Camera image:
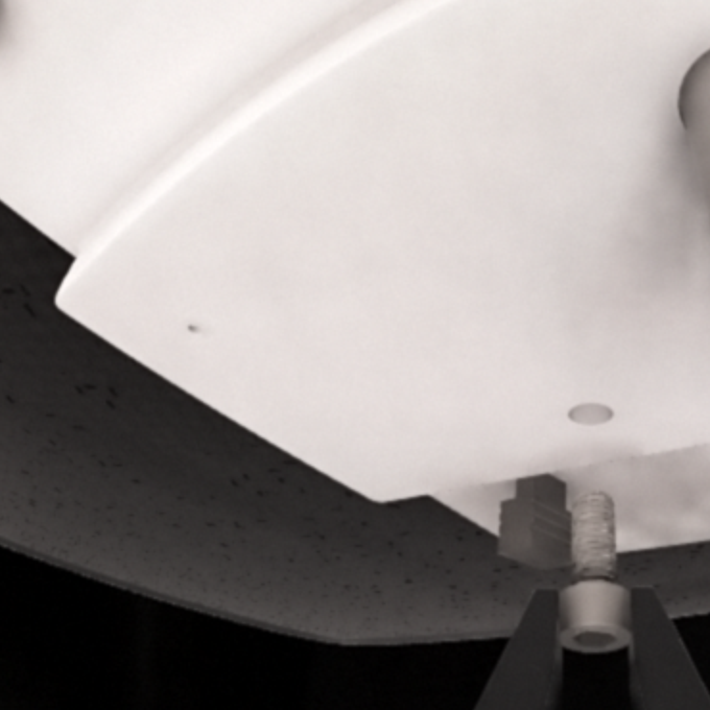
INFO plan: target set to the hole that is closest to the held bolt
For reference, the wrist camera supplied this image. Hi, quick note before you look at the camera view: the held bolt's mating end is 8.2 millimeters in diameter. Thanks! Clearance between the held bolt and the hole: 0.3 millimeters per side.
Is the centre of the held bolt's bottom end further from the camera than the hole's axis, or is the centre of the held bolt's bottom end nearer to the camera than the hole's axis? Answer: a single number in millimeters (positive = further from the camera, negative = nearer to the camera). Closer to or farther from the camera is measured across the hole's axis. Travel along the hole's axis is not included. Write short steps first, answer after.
Leading end at [593, 502], hole at [590, 415]
Gap along the axis ≈ 18.0 mm
Pushed straight in, it lands at [591, 420]
Its miss has a component of 5.5 px further from the camera
Scale that way ≈ 2.44 px/mm
Offset = 5.5 / 2.44 = 2.3 mm
Answer: +2.3

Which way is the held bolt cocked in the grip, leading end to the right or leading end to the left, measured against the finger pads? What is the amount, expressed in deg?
0°

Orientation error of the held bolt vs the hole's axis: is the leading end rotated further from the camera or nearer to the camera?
Further
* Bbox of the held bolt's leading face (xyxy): [571, 489, 614, 514]
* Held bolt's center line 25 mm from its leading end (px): [594, 622]
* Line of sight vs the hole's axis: 60°
